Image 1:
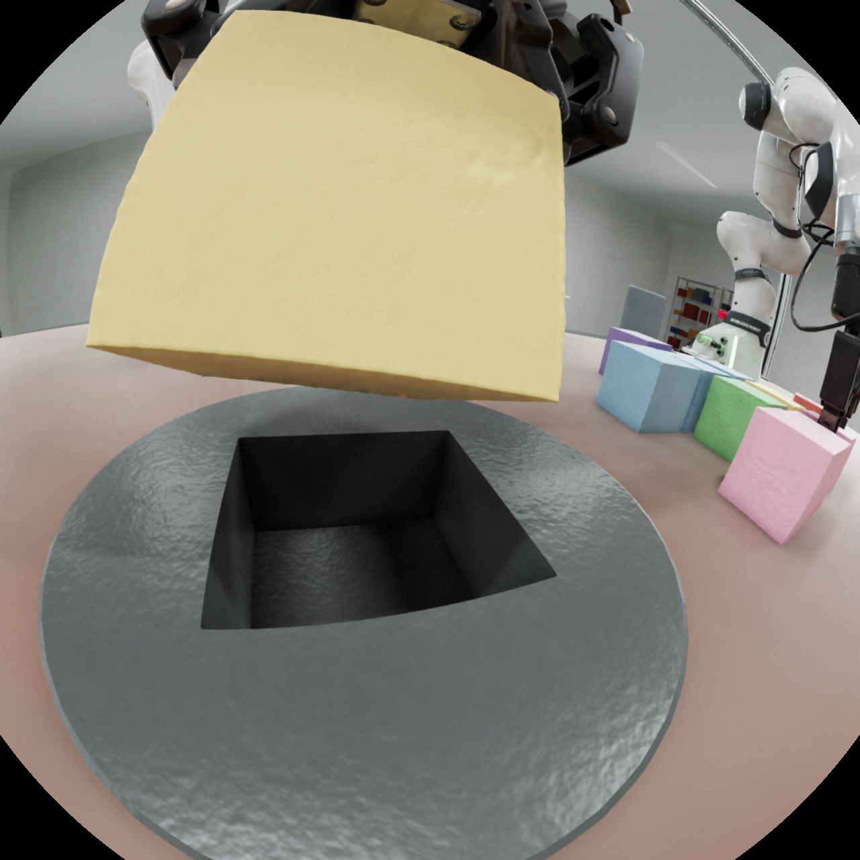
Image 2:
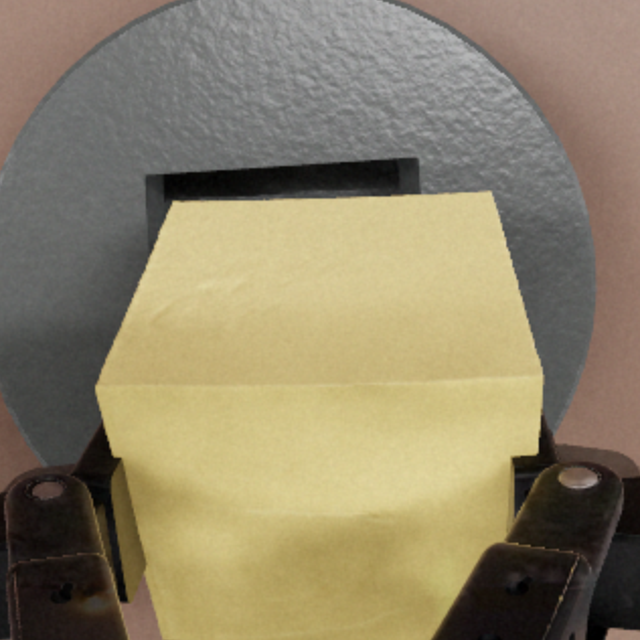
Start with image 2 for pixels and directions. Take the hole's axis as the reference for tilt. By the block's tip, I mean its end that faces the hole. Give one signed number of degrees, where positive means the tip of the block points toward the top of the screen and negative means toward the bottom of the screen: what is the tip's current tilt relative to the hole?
23
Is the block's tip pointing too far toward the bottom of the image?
No
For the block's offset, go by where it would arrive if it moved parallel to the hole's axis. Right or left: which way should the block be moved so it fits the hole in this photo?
left
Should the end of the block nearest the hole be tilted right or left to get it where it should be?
left
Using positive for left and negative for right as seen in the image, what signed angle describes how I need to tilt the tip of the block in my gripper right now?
6°
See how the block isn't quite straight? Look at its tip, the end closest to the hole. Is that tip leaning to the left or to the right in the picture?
Right
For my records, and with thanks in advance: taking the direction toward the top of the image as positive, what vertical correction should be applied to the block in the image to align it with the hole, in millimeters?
+1.3 mm
